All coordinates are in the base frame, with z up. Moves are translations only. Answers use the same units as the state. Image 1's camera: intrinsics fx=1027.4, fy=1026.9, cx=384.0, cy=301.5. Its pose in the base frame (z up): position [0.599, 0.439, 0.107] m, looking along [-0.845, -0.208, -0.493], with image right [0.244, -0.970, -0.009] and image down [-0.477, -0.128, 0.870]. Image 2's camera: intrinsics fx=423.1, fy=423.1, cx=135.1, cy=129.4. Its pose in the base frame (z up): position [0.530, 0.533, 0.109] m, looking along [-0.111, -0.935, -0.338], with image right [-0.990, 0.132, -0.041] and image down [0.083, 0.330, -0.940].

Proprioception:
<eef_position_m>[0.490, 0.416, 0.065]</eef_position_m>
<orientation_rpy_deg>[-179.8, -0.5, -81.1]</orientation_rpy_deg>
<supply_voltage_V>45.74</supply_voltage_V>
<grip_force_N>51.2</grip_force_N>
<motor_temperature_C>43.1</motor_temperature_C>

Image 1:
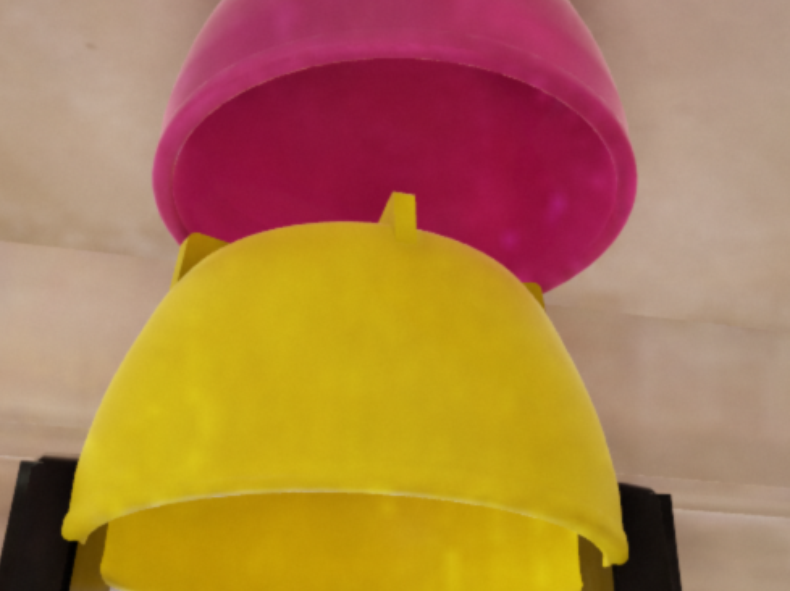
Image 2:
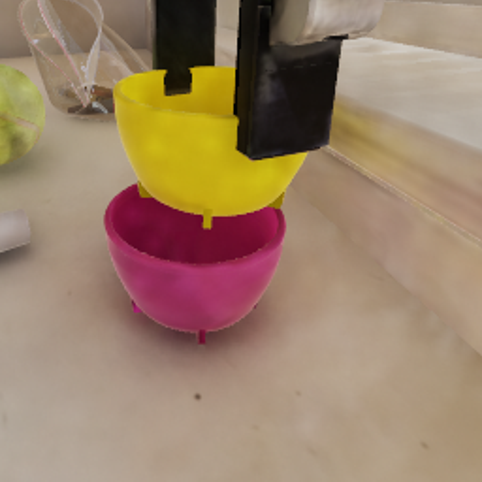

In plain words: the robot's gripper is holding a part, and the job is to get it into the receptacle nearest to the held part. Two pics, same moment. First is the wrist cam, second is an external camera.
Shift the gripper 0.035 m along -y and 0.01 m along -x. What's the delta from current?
[-0.010, -0.035, 0.000]
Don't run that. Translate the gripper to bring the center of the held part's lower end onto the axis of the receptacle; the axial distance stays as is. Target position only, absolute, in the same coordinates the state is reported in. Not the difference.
[0.494, 0.412, 0.065]
